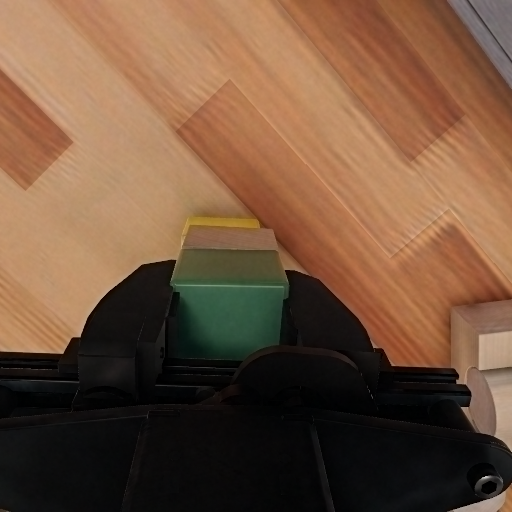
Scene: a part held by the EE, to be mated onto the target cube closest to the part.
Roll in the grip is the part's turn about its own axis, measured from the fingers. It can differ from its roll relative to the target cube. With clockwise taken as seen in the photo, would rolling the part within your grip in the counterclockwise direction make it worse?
Yes
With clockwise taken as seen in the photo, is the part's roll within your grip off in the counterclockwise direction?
Yes
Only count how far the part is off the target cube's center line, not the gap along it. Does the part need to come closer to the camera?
No.
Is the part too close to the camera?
Yes.
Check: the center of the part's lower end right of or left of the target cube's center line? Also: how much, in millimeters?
right, 0.1 mm
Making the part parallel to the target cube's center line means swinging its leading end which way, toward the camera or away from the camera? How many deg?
away, 0.5°
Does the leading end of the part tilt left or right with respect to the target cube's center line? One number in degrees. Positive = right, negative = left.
-0.6
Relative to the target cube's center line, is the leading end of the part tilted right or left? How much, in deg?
left, 0.6°
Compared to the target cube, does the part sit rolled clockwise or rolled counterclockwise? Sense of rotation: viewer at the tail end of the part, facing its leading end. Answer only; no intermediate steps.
counterclockwise
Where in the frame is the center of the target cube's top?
[228, 293]
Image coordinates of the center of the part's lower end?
[228, 295]
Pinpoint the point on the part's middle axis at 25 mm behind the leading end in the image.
[228, 331]
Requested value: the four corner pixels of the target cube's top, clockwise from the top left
[181, 246], [280, 251], [273, 338], [178, 334]
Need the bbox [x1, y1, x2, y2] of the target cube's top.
[178, 246, 280, 338]
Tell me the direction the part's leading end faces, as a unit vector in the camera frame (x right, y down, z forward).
[-0.05, -0.30, 0.95]
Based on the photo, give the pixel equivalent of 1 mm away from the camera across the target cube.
3.0
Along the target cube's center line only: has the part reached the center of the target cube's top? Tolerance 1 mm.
no
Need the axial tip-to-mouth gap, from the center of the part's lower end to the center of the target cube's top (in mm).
8.2 mm
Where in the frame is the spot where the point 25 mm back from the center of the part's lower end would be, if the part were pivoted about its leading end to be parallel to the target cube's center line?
[227, 330]
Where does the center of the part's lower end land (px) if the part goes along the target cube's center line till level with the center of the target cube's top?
[229, 286]
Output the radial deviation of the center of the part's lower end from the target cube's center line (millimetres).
2.5 mm
